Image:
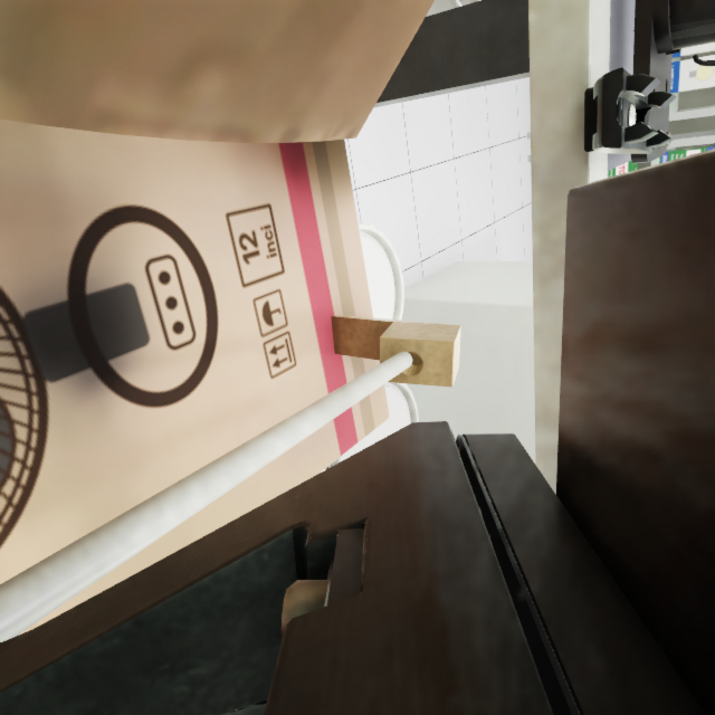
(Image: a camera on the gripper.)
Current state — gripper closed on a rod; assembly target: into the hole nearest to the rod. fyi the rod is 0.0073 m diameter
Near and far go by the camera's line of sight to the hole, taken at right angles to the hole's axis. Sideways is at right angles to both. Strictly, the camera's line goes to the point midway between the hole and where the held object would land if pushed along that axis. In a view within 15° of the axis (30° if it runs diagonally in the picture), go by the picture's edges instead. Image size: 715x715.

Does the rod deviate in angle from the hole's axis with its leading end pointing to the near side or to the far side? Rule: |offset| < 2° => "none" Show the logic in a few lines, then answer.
Leading end at (404, 359)
50 mm back along its center line: (358, 388)
If it were straight, that would be at (377, 402)
The difference has a component of 1.2 px to the near side
At about 2.64 px/mm, that's 1.2 / 2.64 = 0.5 mm
Its back end leans asin(0.5 / 50) = 1° that way, so its leading end points to the far side
Answer: none
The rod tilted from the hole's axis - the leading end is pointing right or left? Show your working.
Leading end at (404, 359)
50 mm back along its center line: (358, 388)
If it were straight, that would be at (377, 402)
The difference has a component of 23.0 px left
At about 2.91 px/mm, that's 23.0 / 2.91 = 7.9 mm
Its back end leans asin(7.9 / 50) = 9° that way, so its leading end points right
Answer: right
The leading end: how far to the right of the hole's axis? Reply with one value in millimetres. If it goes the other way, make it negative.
-3.2
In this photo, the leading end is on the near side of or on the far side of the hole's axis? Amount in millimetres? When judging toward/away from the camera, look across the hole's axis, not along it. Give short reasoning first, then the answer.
Leading end at (404, 359), hole at (410, 363)
Gap along the axis ≈ 2.5 mm
Pushed straight in, it lands at (405, 358)
Its miss has a component of 2.3 px to the near side
Scale that way ≈ 2.19 px/mm
Offset = 2.3 / 2.19 = 1.1 mm
Answer: 1.1 mm to the near side
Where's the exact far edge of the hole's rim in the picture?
(404, 374)
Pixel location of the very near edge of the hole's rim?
(416, 353)
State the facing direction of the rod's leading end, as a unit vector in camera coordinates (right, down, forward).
[0.39, -0.19, 0.90]
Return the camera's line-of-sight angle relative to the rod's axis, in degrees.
22
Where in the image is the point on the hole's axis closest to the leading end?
(409, 365)
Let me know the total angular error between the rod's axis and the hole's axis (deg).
9
